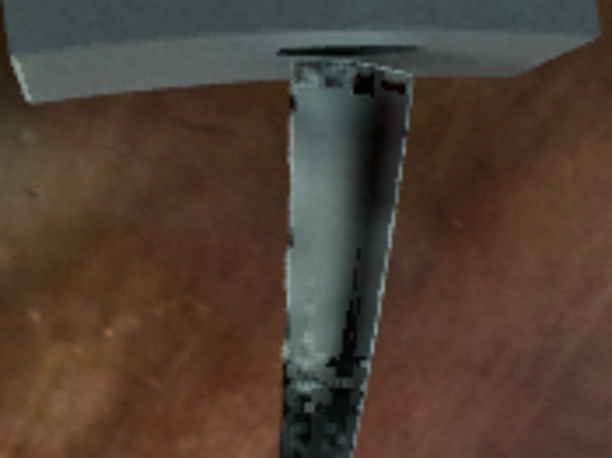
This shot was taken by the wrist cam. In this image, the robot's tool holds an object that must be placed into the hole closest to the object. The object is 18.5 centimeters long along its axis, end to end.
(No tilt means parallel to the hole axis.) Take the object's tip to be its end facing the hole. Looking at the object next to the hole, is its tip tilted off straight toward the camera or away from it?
Its tip is tilted off toward the camera.

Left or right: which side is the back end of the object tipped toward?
Left

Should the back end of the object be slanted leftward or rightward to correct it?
It should be slanted rightward.
